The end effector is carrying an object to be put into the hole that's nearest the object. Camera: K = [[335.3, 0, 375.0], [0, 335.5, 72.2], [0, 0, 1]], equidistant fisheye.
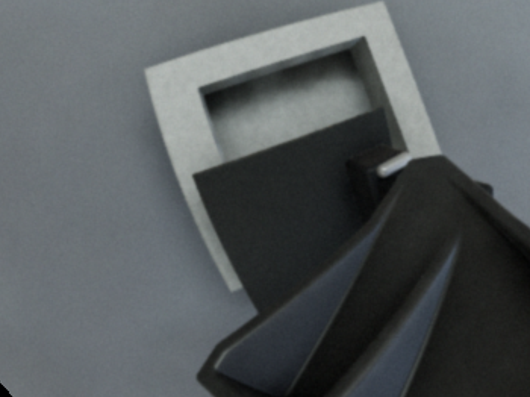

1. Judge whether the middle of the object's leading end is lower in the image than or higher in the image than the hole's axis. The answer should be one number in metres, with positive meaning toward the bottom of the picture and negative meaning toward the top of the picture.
0.0298
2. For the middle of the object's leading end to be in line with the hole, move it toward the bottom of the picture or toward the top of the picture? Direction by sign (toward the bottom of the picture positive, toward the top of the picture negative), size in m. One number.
-0.0298
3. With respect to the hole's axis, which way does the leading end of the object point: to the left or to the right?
left
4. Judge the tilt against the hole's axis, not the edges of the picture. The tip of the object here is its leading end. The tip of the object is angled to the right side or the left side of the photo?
It is angled to the left side.
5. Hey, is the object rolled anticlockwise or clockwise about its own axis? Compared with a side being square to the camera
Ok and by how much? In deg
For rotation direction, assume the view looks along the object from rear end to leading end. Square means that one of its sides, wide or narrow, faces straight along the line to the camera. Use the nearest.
27° clockwise
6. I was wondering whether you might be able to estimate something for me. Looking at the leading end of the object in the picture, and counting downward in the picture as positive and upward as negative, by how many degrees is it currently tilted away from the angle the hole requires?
-10°
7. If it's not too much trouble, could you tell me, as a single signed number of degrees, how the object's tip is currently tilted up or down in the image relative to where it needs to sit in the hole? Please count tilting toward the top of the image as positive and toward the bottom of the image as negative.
+10°
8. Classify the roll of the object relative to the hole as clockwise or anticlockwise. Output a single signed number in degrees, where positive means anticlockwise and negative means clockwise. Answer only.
-2
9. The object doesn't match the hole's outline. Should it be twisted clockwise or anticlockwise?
anticlockwise
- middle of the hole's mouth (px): [312, 133]
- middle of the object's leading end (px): [318, 215]
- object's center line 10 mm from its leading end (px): [331, 226]
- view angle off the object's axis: 33°
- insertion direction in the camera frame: [-0.39, 0.20, 0.90]
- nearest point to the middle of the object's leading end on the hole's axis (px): [318, 132]
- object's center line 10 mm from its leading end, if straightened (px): [325, 221]
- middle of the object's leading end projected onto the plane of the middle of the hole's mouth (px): [311, 209]
